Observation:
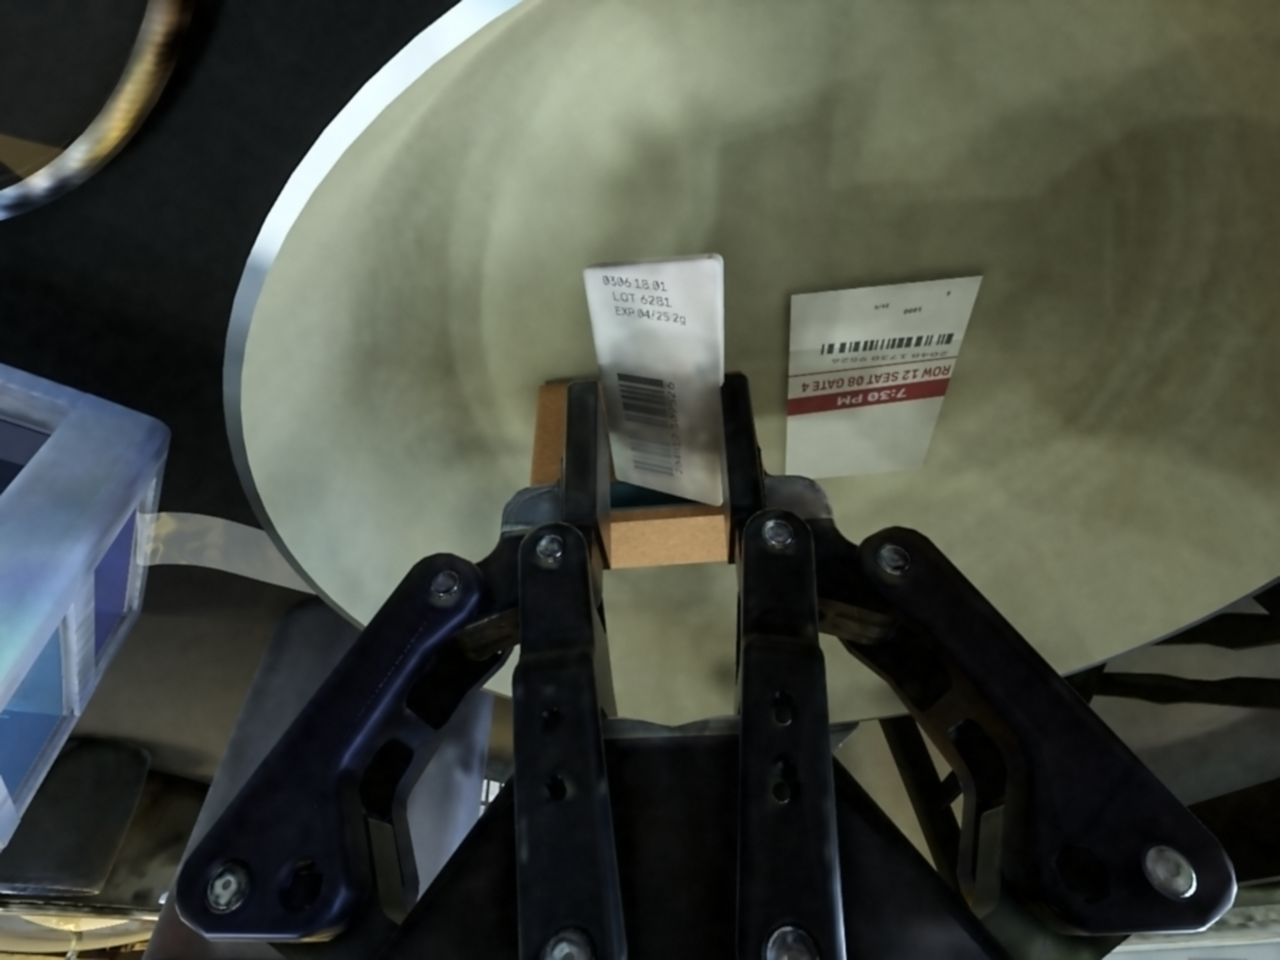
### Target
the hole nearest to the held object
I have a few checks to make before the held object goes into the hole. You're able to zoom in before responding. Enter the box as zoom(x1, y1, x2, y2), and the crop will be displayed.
zoom(360, 150, 820, 610)
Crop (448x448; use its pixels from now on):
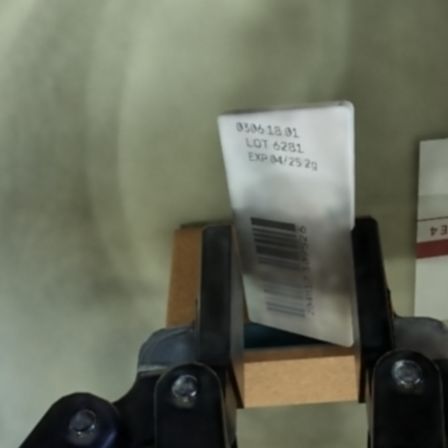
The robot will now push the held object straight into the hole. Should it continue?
Not yet. Roll the held object 24° counterclockwise, as seen from its back end. Then push it straight in.
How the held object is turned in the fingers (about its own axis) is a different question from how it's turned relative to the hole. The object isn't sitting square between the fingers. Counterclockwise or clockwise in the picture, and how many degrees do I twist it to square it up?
Counterclockwise, 21°
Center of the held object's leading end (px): [300, 331]
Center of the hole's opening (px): [303, 333]
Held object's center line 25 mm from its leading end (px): [297, 269]
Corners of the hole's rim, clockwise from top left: [239, 326], [365, 317], [369, 340], [239, 349]
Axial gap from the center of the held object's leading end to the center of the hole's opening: 1 mm
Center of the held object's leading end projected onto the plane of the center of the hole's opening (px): [300, 333]
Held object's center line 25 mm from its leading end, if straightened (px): [298, 268]
